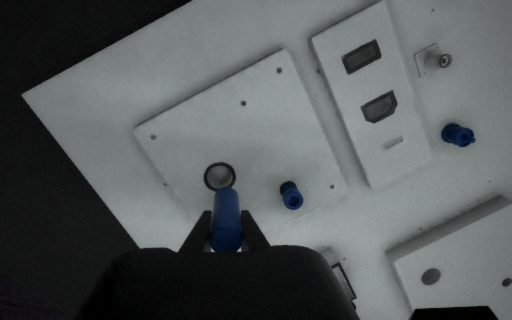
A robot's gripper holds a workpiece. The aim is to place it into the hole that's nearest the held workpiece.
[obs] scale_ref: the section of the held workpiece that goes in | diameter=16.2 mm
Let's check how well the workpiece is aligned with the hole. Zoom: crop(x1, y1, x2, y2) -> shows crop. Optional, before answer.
crop(180, 160, 290, 270)
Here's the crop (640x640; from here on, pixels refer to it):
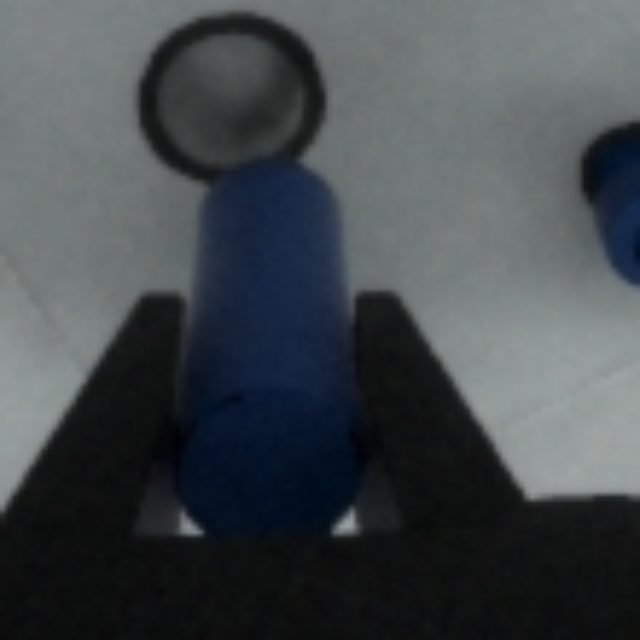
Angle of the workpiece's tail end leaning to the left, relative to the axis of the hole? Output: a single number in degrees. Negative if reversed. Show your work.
Leading end at x=270, y=223
30 mm back along its center line: x=269, y=356
If it were straight, that would be at x=276, y=358
The difference has a component of 7.2 px to the left
At about 10.56 px/mm, that's 7.2 / 10.56 = 0.7 mm
Its tail end leans asin(0.7 / 30) = 1° that way, so its leading end points to the right
Answer: 1
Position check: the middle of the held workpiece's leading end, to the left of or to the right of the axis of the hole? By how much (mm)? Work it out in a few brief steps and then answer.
Leading end at x=270, y=223, hole at x=231, y=102
Gap along the axis ≈ 14.8 mm
Pushed straight in, it lands at x=267, y=169
Its miss has a component of 34.5 px to the right
Scale that way ≈ 8.52 px/mm
Offset = 34.5 / 8.52 = 4.0 mm
Answer: right, 4.0 mm
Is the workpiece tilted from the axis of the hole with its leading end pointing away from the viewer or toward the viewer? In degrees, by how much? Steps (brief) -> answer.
Leading end at x=270, y=223
30 mm back along its center line: x=269, y=356
If it were straight, that would be at x=276, y=358
The difference has a component of 2.8 px toward the viewer
At about 9.33 px/mm, that's 2.8 / 9.33 = 0.3 mm
Its tail end leans asin(0.3 / 30) = 1° that way, so its leading end points away from the viewer
Answer: away, 1°
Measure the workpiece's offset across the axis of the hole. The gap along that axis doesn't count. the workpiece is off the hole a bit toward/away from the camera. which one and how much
away, 8.7 mm
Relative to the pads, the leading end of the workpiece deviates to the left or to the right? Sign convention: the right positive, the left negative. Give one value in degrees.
0
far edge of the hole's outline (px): x=233, y=170
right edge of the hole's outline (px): x=305, y=100
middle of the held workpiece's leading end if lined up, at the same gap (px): x=231, y=151
